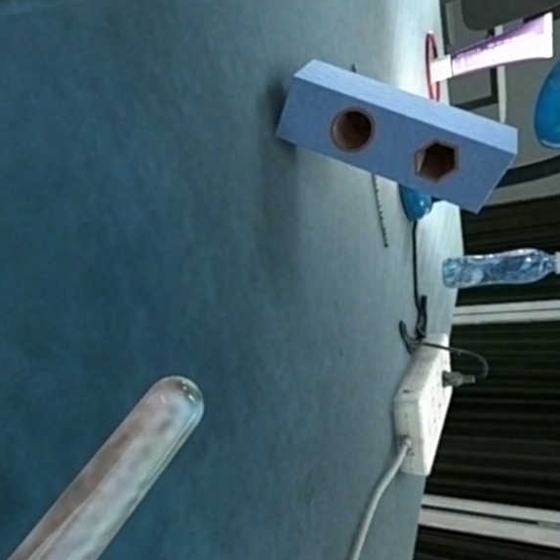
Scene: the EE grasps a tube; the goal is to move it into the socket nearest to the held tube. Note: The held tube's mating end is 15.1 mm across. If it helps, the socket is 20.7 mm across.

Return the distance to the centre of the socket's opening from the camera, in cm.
31.7 cm
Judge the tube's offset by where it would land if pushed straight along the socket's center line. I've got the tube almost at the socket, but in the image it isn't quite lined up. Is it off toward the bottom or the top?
bottom
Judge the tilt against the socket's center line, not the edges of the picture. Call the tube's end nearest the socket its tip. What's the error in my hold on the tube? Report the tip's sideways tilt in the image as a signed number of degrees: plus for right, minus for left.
9°
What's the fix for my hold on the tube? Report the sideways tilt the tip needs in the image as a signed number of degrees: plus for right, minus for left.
-9°
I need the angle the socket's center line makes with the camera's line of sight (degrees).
19
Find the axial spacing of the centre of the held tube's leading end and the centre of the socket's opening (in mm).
214
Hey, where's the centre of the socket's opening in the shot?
(352, 130)
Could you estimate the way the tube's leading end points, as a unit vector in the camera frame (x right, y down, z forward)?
[0.58, -0.68, 0.45]
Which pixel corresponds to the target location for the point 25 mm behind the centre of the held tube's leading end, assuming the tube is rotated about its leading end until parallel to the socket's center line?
(144, 453)
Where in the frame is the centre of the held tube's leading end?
(190, 384)
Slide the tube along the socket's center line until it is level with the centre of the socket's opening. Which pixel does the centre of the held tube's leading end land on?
(358, 134)
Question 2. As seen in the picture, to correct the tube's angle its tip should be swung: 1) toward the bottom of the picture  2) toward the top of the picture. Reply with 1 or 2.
1
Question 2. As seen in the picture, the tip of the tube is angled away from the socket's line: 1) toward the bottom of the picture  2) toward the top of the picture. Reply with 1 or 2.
2
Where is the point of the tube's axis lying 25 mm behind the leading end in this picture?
(133, 457)
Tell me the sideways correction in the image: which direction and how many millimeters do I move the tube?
Left, 4 mm
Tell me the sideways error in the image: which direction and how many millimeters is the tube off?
Right, 4 mm
